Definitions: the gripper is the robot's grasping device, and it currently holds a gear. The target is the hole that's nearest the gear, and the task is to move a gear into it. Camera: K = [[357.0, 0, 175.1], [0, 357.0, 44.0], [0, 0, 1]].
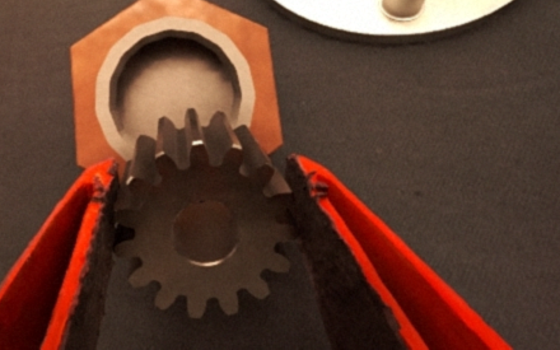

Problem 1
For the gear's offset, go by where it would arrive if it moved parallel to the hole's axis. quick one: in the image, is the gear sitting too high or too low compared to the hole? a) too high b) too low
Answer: b
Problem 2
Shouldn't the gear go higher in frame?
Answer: Yes
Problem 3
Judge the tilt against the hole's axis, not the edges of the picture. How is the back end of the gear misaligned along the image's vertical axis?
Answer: Tilted down
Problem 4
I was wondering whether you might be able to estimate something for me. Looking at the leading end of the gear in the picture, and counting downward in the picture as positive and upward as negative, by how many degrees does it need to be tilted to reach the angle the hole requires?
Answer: +14°
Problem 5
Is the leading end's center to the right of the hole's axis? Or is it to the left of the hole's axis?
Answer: right
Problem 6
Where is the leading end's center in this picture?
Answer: (197, 177)
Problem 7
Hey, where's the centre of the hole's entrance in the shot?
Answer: (175, 95)
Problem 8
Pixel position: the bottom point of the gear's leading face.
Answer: (196, 245)
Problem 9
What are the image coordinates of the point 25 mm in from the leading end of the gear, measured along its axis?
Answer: (205, 231)
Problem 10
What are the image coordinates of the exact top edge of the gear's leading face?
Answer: (198, 107)
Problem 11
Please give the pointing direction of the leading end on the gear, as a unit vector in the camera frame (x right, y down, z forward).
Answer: [-0.02, -0.11, 0.99]
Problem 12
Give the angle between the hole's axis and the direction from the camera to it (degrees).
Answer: 1 degree
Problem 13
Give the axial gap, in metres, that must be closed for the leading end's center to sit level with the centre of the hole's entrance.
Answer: Can't tell exactly from nearly end-on: about 0.0000 to 0.0120 m. A look from the side would help.
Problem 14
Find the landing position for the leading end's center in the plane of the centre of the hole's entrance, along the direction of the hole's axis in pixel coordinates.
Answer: (195, 172)
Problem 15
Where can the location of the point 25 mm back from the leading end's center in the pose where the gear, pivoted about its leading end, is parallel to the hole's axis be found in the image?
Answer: (205, 203)
